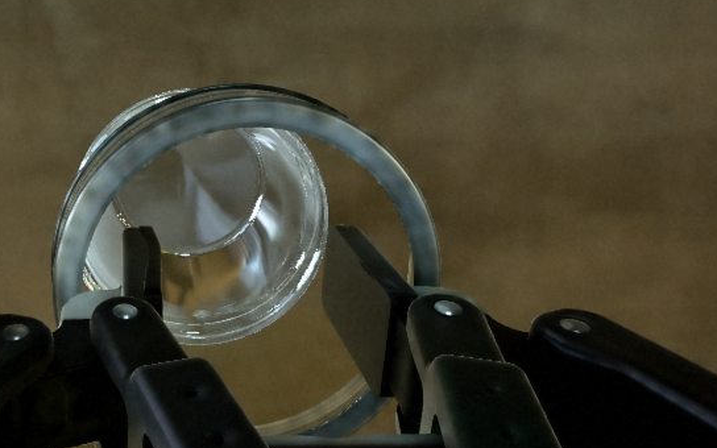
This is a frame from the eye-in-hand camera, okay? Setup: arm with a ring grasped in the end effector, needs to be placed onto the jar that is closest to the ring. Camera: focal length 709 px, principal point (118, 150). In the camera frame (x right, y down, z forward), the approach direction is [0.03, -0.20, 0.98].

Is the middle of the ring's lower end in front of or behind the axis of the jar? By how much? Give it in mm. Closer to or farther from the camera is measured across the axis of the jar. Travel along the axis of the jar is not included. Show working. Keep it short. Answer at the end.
Leading end at (234, 266), jar at (199, 227)
Gap along the axis ≈ 56.9 mm
Pushed straight on, it lands at (210, 201)
Its miss has a component of 21.7 px toward the viewer
Scale that way ≈ 2.99 px/mm
Offset = 21.7 / 2.99 = 7.3 mm
Answer: in front, 7.3 mm
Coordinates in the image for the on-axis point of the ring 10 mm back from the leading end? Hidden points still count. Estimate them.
(242, 281)
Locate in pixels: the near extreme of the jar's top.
(160, 106)
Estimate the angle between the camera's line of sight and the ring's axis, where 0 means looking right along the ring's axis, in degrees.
22°
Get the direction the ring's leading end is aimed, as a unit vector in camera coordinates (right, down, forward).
[-0.02, -0.18, 0.98]
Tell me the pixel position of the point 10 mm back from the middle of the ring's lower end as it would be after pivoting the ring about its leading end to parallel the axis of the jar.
(240, 282)
